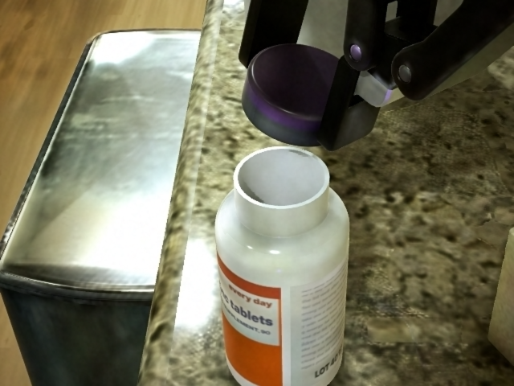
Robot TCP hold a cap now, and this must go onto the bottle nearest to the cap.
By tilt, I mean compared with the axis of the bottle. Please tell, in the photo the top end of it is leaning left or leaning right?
right

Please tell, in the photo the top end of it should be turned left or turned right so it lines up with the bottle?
left

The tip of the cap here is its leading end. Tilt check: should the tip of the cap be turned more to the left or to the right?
right

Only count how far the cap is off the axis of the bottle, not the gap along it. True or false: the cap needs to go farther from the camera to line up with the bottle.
False

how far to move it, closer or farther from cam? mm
closer, 13.5 mm

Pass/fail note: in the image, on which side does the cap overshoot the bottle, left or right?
Right

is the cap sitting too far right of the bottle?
yes

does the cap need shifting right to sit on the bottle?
no

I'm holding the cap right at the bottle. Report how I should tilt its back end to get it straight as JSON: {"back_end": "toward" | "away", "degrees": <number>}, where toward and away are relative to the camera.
{"back_end": "away", "degrees": 5}

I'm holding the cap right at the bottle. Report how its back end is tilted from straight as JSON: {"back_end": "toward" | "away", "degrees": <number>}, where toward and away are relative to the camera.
{"back_end": "toward", "degrees": 5}

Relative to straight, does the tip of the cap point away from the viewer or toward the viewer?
away
